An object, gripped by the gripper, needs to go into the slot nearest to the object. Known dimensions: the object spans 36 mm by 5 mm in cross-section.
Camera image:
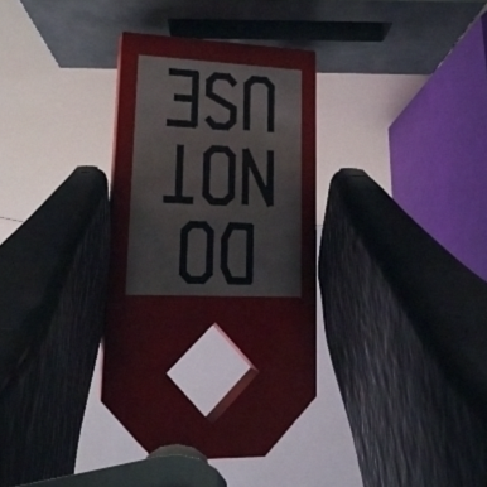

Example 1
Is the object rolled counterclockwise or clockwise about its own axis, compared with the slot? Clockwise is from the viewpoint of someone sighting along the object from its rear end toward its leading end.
clockwise
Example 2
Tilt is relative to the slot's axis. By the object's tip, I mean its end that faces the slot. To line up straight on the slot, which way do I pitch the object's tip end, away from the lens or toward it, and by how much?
Away from the lens, 6.7°
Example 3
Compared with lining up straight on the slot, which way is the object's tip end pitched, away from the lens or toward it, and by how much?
Toward the lens, 6.7°
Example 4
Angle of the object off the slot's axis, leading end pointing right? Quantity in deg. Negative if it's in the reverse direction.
+0.5
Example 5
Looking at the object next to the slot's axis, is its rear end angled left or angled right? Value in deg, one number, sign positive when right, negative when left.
-0.5
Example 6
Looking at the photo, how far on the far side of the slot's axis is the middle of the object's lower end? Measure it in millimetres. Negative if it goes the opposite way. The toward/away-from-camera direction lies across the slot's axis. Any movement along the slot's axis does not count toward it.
+1.5
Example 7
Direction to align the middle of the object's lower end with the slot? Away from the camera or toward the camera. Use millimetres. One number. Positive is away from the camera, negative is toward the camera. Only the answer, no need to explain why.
-1.5
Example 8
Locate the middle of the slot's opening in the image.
(278, 30)
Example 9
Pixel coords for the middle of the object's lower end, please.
(219, 44)
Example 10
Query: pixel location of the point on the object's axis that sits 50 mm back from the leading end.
(211, 332)
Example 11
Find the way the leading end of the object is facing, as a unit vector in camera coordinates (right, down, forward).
[0.03, -0.98, 0.22]
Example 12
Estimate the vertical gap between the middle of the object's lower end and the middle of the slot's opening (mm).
2.3 mm
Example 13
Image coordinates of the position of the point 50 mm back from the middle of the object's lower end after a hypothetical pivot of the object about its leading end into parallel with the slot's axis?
(212, 333)
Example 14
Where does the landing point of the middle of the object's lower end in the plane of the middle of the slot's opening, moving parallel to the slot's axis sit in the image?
(219, 33)
